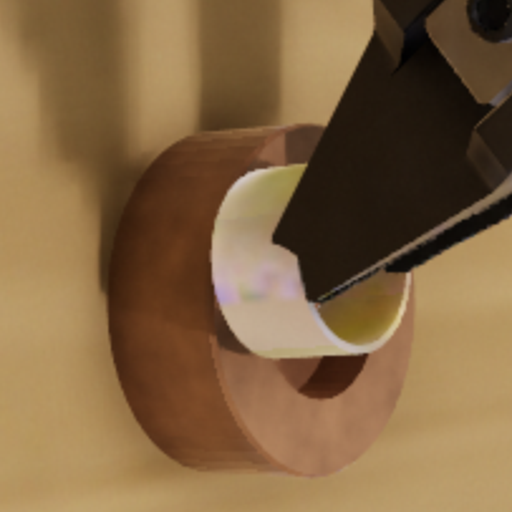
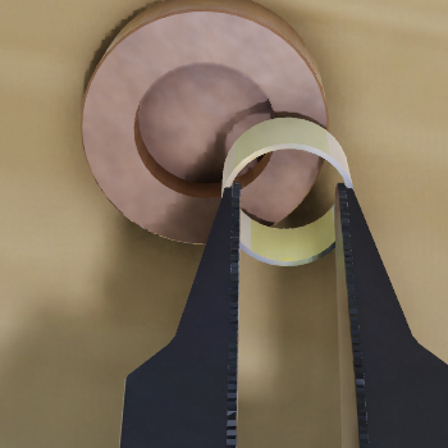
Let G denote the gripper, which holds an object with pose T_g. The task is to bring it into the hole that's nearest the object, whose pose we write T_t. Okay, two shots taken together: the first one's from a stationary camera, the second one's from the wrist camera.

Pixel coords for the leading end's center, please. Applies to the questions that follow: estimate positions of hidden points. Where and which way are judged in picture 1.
x=272, y=263
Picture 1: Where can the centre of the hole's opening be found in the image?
x=322, y=297
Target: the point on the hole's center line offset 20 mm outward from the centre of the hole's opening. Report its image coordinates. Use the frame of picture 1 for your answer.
x=476, y=294
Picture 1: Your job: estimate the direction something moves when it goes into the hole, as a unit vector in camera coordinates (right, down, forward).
[-0.81, 0.12, 0.57]
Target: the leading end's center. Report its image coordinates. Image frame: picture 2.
x=286, y=176
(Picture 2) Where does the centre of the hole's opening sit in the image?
x=205, y=131
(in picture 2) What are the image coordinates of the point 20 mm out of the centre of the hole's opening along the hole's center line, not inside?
x=198, y=175
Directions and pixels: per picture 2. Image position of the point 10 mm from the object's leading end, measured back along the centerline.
x=288, y=203
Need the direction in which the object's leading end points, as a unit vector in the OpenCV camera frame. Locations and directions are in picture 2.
[-0.06, -0.32, 0.95]
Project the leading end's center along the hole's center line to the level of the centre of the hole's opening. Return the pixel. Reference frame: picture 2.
x=285, y=169
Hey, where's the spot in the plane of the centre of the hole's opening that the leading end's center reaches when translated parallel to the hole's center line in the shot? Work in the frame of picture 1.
x=246, y=263
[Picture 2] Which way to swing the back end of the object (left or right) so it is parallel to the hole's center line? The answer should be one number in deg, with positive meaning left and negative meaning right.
1
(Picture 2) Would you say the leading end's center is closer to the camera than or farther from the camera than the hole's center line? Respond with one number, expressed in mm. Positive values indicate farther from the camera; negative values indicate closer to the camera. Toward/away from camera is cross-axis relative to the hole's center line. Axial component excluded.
5.7
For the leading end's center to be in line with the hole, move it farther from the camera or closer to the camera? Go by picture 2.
Closer
